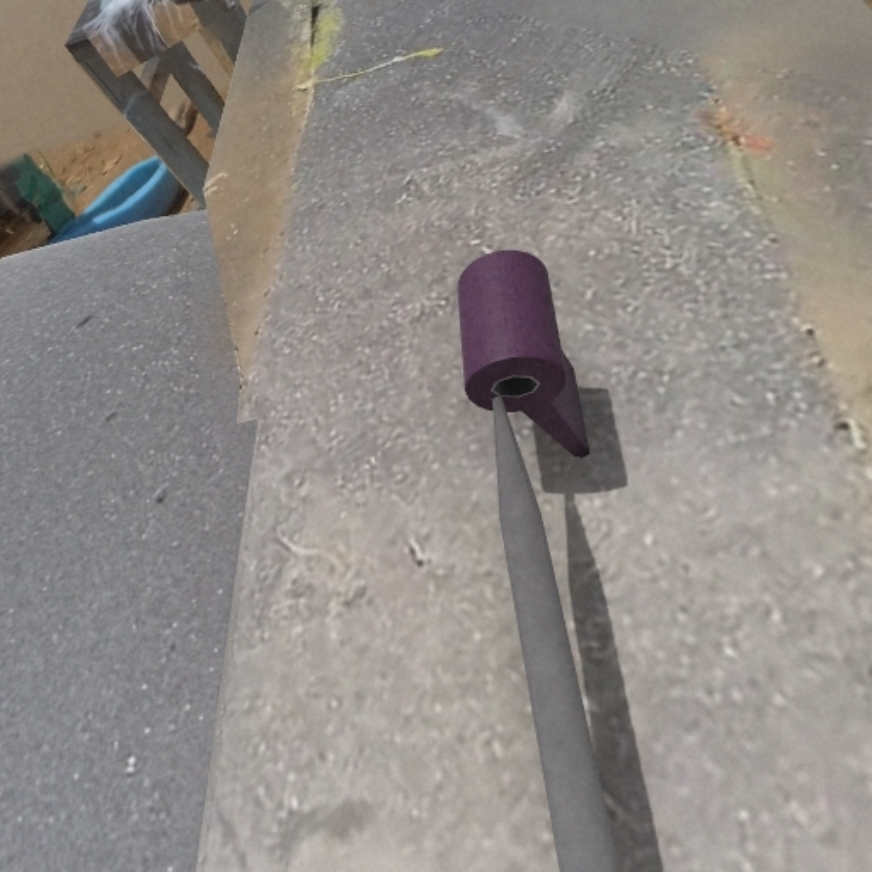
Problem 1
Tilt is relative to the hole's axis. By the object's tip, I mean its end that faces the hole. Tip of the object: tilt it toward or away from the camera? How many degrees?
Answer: Away, 8.7°

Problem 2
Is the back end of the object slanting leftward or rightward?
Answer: It slants rightward.

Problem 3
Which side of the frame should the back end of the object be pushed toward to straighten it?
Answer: Left

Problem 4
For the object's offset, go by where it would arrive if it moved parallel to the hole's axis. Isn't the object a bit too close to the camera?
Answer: No

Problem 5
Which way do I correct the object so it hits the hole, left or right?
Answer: right

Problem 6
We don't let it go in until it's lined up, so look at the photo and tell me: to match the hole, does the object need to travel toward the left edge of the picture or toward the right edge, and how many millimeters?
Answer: Toward the right edge, 3.9 mm

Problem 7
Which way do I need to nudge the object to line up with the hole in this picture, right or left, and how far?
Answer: Right, 3.9 mm
